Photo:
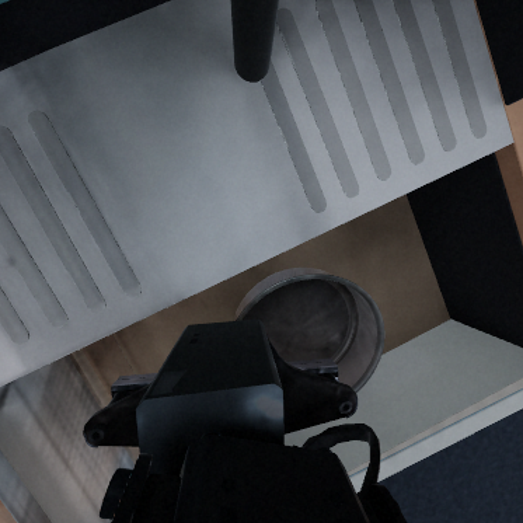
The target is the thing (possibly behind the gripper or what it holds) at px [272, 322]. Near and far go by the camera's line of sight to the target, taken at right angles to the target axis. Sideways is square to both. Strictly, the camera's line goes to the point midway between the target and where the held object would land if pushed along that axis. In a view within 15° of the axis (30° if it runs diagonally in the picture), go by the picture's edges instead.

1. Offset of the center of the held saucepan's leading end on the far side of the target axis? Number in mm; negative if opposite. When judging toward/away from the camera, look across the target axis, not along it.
-12

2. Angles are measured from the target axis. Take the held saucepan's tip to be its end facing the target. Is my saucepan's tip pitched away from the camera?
No.

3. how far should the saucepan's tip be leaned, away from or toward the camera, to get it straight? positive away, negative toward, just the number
+11°

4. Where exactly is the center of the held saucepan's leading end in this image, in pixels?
(296, 326)

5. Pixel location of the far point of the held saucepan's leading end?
(315, 372)

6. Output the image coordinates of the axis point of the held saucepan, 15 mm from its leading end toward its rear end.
(302, 338)

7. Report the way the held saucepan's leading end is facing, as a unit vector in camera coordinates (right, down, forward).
[-0.17, -0.29, 0.94]

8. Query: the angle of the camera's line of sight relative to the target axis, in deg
20 deg

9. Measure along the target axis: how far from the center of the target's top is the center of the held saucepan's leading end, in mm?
Hard to tell from this far: about 46 to 72 mm. A closer look would help.

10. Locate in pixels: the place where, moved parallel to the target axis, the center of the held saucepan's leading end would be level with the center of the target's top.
(283, 304)

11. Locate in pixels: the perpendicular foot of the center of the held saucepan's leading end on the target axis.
(282, 351)

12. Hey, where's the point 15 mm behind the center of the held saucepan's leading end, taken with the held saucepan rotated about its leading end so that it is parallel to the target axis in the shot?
(300, 334)
